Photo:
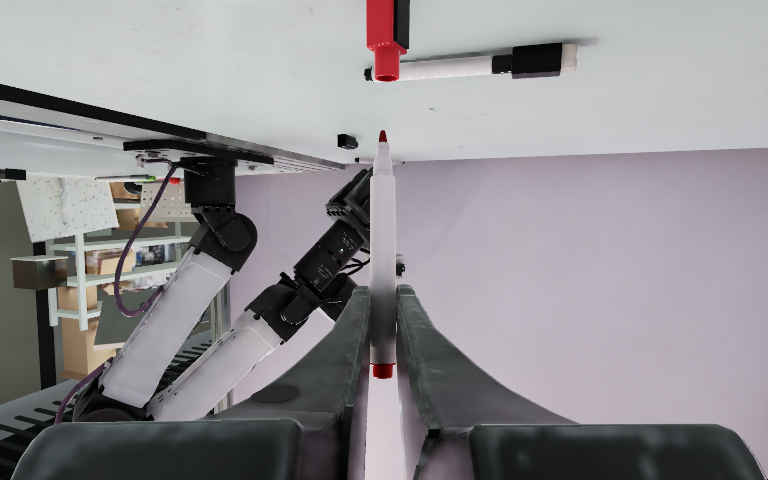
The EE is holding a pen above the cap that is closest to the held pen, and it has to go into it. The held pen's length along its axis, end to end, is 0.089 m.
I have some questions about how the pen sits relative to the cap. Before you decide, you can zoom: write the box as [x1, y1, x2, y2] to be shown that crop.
[320, 0, 520, 200]
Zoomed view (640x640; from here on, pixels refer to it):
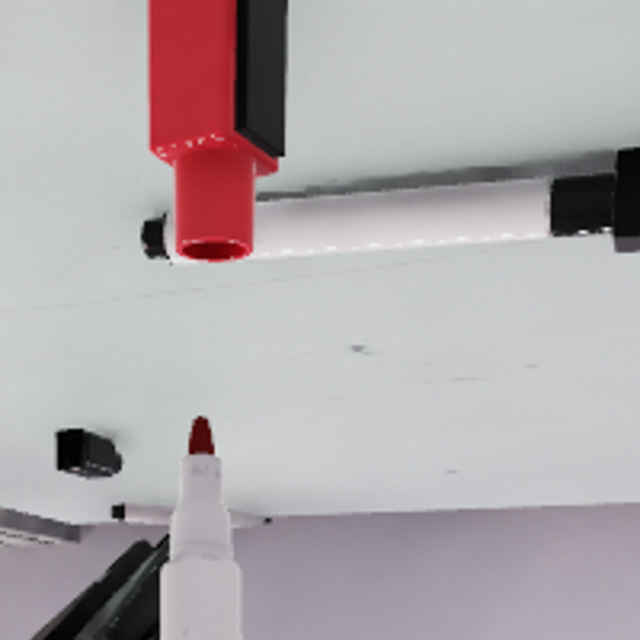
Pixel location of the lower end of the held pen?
(201, 418)
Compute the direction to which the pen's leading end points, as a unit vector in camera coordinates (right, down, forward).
[0.00, -0.99, 0.15]
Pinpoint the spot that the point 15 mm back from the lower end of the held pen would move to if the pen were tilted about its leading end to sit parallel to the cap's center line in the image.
(200, 547)
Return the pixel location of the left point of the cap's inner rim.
(182, 250)
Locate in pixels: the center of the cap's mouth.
(214, 250)
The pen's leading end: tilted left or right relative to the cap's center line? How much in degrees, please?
0 degrees
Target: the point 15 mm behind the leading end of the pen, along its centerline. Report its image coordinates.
(201, 541)
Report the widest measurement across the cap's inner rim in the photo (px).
64
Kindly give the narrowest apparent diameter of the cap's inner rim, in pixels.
20
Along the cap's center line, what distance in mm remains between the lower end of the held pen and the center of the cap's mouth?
19.1 mm
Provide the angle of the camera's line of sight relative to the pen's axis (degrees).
67
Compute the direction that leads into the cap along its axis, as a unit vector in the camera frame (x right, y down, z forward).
[0.00, -1.00, -0.07]
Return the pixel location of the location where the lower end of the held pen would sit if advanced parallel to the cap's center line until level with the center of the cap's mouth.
(201, 250)
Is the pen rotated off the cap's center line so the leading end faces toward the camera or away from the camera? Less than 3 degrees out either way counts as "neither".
Away
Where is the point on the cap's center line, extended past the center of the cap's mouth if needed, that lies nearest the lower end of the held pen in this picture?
(213, 418)
